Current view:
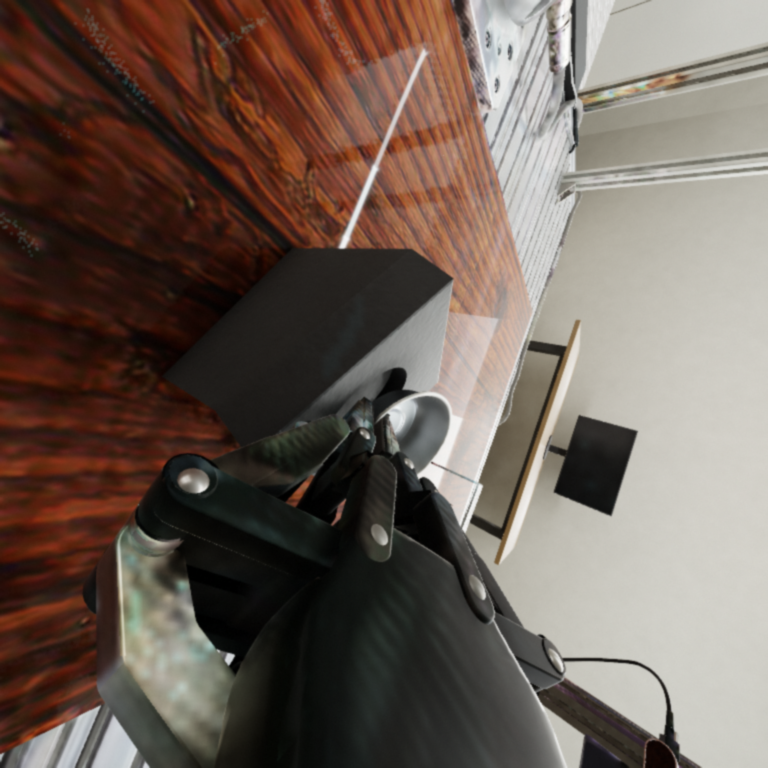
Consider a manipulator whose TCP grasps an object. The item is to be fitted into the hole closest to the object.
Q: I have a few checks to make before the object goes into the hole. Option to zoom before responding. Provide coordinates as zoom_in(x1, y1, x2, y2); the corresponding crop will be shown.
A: zoom_in(270, 330, 450, 510)
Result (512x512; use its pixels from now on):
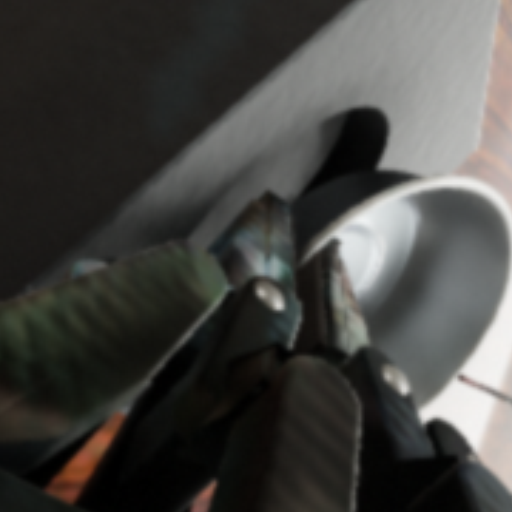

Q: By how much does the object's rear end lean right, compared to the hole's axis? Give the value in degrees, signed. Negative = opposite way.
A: -0.4

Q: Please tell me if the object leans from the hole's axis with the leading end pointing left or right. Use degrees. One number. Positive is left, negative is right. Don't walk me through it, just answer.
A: -0.4

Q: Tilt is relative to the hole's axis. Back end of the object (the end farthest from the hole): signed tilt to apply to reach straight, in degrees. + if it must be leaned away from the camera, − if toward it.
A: 22.9°

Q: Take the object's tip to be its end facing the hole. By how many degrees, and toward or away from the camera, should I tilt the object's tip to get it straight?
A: 22.9 degrees, toward the camera.

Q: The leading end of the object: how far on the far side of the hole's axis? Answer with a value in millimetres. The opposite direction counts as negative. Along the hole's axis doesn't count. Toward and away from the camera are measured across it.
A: 11.5

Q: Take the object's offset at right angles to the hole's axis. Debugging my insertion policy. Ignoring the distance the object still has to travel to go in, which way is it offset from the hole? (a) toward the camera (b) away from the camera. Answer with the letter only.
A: b
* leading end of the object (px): [327, 273]
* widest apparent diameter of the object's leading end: 244 px
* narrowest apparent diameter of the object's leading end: 146 px
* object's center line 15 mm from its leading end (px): [365, 313]
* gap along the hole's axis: 12.4 mm
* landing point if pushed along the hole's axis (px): [290, 236]
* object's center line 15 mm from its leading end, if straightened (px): [373, 320]
